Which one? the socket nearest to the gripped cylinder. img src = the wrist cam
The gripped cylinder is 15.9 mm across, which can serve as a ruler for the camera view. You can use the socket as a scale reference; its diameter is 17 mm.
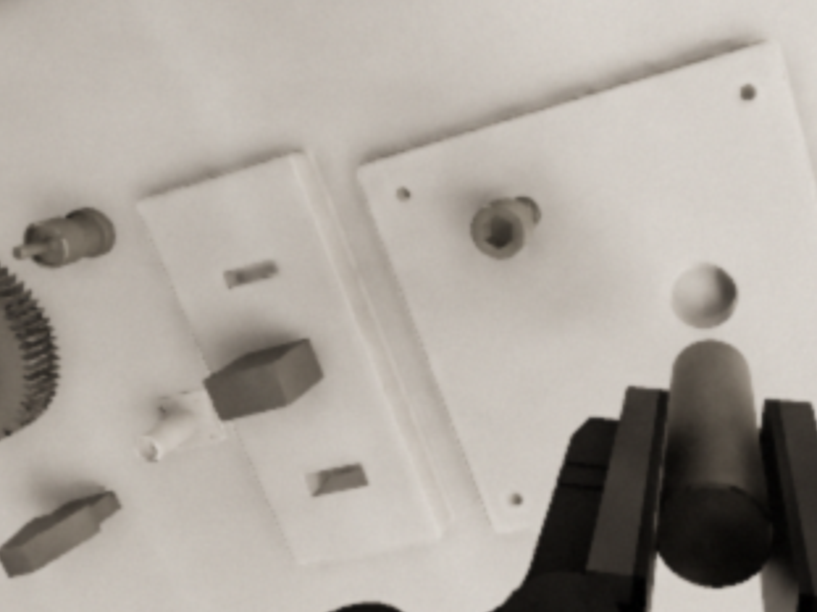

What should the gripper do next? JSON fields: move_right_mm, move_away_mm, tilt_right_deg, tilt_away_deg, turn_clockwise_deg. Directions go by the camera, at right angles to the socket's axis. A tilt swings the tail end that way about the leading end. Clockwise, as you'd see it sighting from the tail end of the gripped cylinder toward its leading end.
{"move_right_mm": -3.4, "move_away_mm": -4.3, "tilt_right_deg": -2, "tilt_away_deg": 2, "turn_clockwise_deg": 0}
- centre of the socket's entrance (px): (702, 296)
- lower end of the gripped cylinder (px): (710, 375)
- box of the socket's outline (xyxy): [668, 263, 737, 328]
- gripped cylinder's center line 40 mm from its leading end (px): (712, 495)
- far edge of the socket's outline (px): (699, 328)
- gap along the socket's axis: 33.3 mm
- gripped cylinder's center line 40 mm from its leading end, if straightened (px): (702, 502)
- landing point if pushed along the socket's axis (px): (714, 313)
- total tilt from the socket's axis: 3 deg
